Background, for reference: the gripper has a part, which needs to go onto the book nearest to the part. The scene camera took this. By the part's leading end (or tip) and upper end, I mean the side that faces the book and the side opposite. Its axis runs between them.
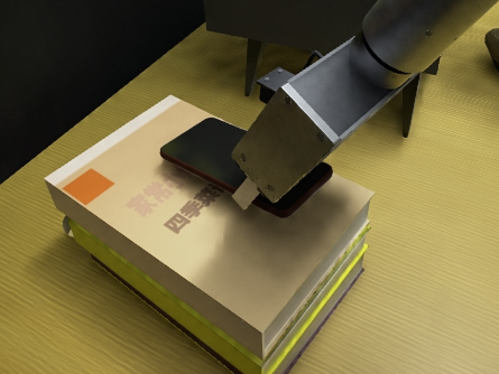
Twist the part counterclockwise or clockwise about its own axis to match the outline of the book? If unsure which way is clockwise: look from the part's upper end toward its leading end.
Counterclockwise

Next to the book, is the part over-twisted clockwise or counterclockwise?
clockwise

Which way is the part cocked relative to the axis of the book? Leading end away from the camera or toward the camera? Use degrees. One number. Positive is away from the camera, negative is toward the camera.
-6

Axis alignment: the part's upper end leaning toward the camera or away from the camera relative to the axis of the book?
Away

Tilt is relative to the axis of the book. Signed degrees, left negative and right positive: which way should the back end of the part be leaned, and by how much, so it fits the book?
+2°

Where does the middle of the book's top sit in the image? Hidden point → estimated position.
(205, 185)

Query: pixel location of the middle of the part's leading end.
(243, 165)

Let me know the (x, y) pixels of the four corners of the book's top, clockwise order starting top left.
(42, 177), (170, 94), (375, 192), (262, 333)

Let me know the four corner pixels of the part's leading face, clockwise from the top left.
(157, 156), (211, 121), (336, 174), (285, 222)

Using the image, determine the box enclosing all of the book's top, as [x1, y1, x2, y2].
[42, 94, 375, 333]

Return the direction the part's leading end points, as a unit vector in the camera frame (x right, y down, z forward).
[0.07, 0.84, 0.53]

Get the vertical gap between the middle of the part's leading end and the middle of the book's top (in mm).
21.9

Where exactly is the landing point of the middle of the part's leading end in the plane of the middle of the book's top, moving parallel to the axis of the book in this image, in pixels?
(244, 182)
